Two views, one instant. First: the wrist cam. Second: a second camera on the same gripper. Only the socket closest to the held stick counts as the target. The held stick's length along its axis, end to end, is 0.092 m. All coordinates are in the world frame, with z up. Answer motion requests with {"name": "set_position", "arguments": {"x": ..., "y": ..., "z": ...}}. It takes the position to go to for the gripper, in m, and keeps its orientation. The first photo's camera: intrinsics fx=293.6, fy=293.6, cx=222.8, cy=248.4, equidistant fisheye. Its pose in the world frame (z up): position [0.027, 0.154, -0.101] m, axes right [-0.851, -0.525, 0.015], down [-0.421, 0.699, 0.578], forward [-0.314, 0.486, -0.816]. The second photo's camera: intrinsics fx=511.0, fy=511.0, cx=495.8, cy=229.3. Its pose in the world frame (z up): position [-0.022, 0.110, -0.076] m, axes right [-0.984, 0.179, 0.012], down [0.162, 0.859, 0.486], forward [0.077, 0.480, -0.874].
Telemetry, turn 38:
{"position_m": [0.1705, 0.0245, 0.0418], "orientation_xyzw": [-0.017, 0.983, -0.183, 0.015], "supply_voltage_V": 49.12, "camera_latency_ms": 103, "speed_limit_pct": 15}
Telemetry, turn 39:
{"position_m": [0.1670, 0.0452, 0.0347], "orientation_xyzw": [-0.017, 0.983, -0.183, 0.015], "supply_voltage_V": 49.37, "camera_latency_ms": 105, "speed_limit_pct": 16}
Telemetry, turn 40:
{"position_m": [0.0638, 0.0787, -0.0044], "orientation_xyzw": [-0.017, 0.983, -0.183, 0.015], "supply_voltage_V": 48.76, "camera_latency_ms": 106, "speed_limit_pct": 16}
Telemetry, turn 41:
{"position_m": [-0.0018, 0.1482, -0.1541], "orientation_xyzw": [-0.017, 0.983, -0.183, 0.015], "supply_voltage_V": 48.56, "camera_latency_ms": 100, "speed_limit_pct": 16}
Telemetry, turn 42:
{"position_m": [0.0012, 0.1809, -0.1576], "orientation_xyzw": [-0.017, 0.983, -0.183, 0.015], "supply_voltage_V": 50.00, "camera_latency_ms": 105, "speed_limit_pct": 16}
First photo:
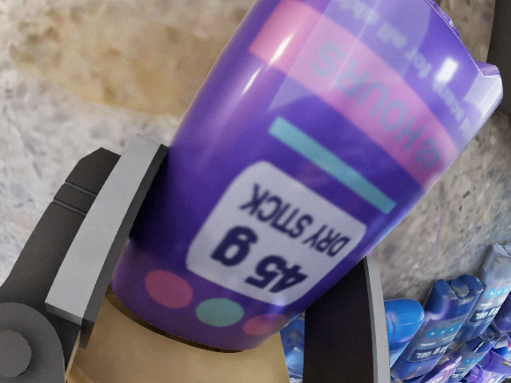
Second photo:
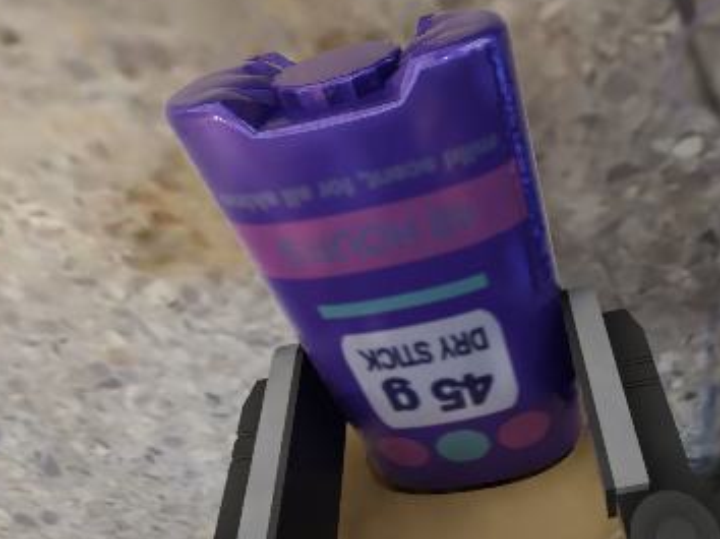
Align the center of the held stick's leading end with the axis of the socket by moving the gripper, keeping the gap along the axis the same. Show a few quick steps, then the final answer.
Now at [0.0012, 0.1809, -0.1576]
Move by [0.0024, 0.0000, -0.0011]
x: 0.0012 + 0.0024 = 0.0036
y: 0.1809 + 0.0000 = 0.1809
z: -0.1576 - 0.0011 = -0.1587
=> {"name": "set_position", "arguments": {"x": 0.0036, "y": 0.1809, "z": -0.1587}}
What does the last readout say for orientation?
[-0.017, 0.983, -0.183, 0.015]
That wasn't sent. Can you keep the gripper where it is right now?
{"name": "set_position", "arguments": {"x": 0.0012, "y": 0.1809, "z": -0.1576}}
